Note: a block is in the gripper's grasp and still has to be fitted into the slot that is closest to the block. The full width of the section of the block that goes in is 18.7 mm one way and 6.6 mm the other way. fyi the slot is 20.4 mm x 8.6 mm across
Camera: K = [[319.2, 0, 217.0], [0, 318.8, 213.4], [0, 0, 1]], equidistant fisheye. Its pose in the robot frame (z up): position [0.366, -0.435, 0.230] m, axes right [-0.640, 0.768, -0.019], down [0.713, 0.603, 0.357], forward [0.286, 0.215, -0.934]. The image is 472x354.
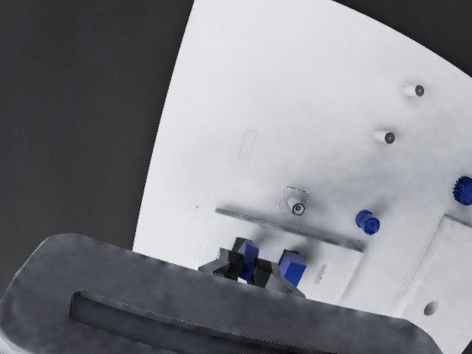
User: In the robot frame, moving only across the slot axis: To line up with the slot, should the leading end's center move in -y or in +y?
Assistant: +y
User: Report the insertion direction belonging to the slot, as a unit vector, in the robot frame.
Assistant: [0.00, 0.00, -1.00]
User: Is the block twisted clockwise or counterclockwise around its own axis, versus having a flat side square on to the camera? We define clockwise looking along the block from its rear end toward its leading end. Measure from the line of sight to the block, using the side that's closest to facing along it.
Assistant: Clockwise
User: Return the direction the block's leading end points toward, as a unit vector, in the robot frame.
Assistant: [-0.01, 0.02, -1.00]
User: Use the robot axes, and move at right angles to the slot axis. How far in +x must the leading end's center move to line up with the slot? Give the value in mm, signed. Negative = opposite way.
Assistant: +5
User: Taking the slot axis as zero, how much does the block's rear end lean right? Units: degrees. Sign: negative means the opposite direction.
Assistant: -1
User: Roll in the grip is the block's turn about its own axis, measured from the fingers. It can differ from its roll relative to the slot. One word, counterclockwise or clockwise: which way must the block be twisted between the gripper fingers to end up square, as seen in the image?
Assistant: counterclockwise
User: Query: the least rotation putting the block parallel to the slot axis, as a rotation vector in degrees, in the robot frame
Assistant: [-1, 0, 0]
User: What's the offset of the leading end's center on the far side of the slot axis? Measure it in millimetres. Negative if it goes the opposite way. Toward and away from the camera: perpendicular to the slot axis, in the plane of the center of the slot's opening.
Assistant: -5
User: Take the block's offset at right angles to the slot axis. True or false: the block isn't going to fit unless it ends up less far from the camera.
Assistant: False
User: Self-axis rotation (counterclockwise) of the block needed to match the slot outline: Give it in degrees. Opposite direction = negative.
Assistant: +14
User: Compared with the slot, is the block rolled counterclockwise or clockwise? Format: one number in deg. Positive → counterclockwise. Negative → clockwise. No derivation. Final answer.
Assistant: -14
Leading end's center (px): (243, 251)
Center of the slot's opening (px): (239, 253)
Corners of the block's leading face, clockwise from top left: (246, 238), (254, 243), (240, 264), (232, 259)
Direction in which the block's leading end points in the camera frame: [0.03, -0.35, 0.94]
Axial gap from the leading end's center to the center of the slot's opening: 7 mm
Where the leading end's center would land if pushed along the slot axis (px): (242, 247)
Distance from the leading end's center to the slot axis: 5 mm
